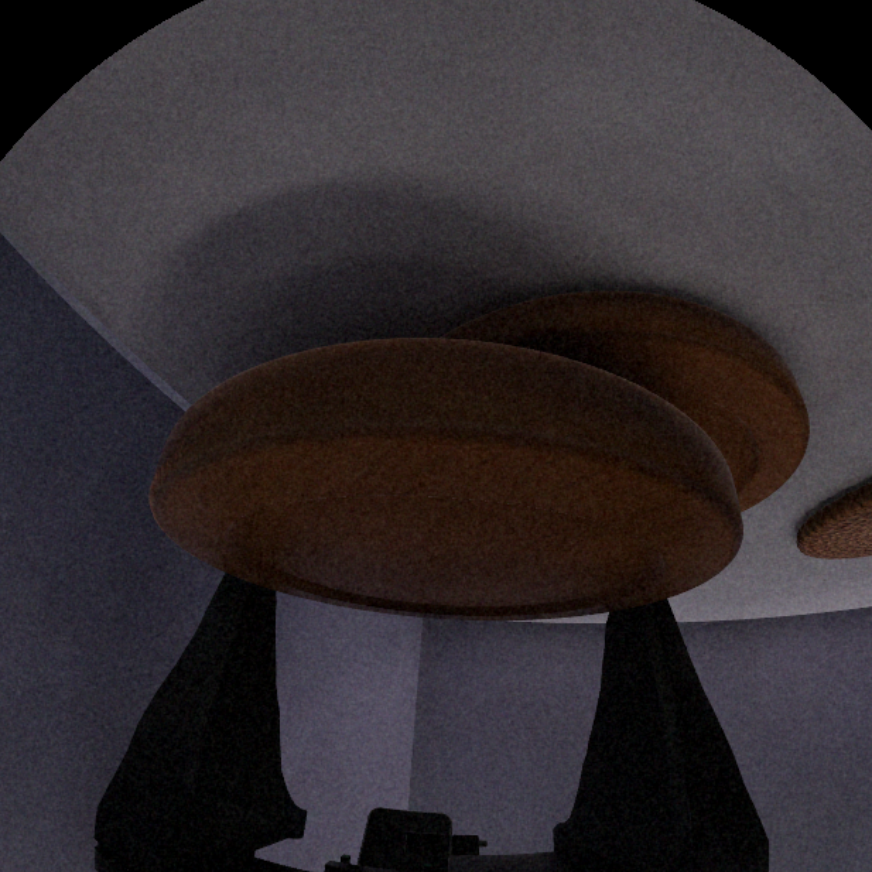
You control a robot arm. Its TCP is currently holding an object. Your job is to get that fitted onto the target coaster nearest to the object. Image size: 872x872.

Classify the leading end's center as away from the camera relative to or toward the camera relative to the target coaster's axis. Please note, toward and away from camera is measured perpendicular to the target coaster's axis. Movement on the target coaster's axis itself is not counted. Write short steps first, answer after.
Leading end at [446, 542], target coaster at [593, 488]
Gap along the axis ≈ 15.8 mm
Pushed straight on, it lands at [453, 458]
Its miss has a component of 28.4 px toward the camera
Scale that way ≈ 2.19 px/mm
Offset = 28.4 / 2.19 = 13.0 mm
Answer: toward
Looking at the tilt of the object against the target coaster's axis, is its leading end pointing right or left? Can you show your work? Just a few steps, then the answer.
Leading end at [446, 542]
10 mm back along its center line: [442, 600]
If it were straight, that would be at [441, 601]
The difference has a component of 1.9 px right
At about 6.0 px/mm, that's 1.9 / 6.0 = 0.3 mm
Its back end leans asin(0.3 / 10) = 2° that way, so its leading end points left
Answer: left
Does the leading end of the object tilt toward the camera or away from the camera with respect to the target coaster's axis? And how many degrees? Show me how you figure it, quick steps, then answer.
If it were straight, the object would be seen about 75° from end-on
It's seen about 72° from end-on
Its back end leans 75 - 72 = 3° toward the camera, so its leading end points away from the camera
Answer: away, 3°
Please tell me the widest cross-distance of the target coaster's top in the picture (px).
440 px
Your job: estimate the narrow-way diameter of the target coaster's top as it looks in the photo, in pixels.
215 px
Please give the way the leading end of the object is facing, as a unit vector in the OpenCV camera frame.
[0.06, -0.93, 0.37]
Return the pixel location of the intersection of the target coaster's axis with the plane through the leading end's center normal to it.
[596, 562]
